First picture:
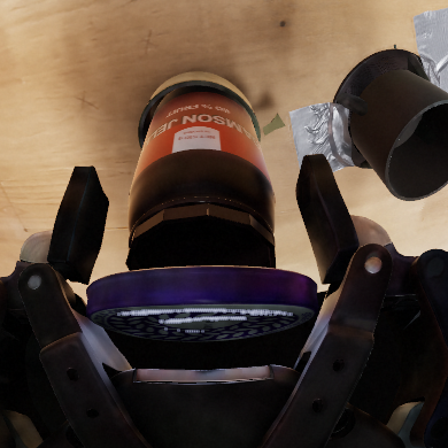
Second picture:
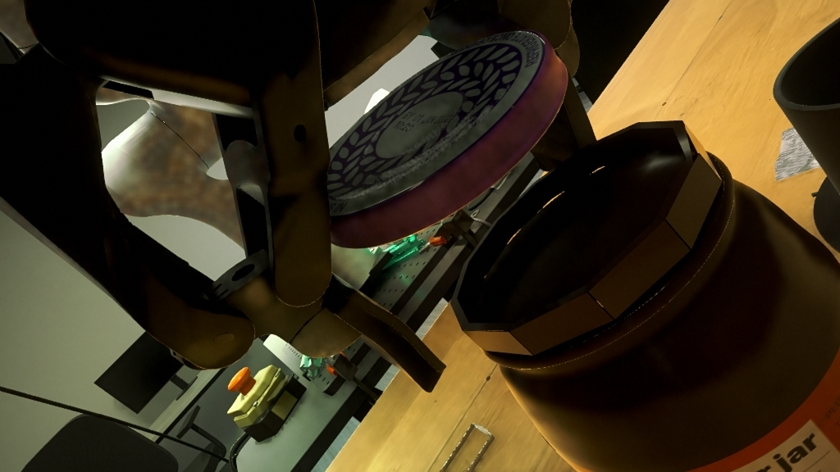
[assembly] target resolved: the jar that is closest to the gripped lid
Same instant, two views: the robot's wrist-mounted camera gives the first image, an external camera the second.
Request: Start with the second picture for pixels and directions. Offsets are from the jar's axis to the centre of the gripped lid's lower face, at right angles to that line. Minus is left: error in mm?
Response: -8.1 mm
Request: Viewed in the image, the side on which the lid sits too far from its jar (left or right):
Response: Left
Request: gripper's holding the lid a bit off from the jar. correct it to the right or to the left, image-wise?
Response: to the right
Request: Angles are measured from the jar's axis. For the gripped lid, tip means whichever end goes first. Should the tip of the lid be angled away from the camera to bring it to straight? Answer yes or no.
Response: no
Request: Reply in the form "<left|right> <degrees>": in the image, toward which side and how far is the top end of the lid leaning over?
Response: right 8.7
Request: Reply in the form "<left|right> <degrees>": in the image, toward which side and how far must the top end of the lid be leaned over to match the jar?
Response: left 8.7
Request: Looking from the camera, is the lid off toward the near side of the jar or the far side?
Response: Far side
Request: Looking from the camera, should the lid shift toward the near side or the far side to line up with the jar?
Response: Near side
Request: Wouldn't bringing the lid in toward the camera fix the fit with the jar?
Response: Yes
